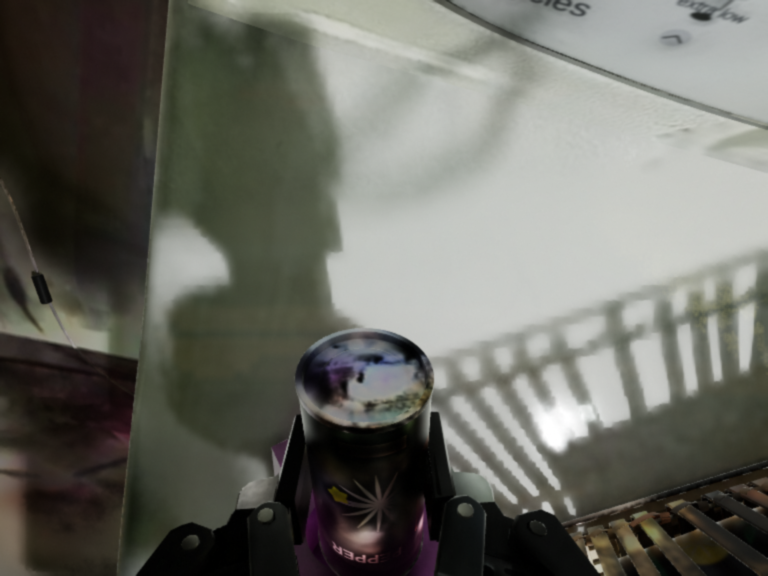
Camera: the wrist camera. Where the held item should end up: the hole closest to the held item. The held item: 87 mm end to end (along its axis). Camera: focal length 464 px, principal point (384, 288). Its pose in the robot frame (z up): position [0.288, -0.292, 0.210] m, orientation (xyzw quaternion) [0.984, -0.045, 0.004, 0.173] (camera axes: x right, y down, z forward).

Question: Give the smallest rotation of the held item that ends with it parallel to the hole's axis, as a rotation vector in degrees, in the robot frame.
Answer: [-14, 1, 0]
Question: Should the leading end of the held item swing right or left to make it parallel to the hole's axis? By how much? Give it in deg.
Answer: Left, 1°
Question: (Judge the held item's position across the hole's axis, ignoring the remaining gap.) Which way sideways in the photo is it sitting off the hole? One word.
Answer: right
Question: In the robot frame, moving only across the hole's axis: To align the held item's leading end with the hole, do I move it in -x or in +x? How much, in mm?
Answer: -x, 6 mm
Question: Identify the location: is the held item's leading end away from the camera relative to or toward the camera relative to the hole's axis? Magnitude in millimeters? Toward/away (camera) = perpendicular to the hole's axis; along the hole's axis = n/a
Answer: Toward, 7 mm
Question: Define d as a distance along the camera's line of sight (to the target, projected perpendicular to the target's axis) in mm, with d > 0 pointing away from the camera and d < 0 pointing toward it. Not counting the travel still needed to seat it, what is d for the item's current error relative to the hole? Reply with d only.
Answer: -7
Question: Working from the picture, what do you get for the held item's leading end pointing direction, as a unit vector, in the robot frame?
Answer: [-0.07, -0.97, -0.23]
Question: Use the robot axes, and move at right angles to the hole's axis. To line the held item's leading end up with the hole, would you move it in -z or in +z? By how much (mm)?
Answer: -z, 7 mm
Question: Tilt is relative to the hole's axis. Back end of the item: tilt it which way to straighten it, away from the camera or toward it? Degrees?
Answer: Away from the camera, 14°
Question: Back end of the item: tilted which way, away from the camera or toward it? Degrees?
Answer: Toward the camera, 14°
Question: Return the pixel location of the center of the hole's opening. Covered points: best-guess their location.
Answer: (356, 526)
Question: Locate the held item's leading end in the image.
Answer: (370, 530)
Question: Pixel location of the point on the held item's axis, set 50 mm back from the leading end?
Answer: (367, 451)
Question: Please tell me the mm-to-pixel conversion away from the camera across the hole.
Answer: 1.9
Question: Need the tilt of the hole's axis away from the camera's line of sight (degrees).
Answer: 43°
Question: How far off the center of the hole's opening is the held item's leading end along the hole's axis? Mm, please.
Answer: 5 mm
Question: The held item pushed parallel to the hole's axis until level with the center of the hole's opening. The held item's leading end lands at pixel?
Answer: (371, 540)
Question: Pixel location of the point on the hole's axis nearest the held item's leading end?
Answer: (356, 517)
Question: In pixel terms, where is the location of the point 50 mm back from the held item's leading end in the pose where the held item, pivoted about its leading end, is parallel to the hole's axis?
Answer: (368, 427)
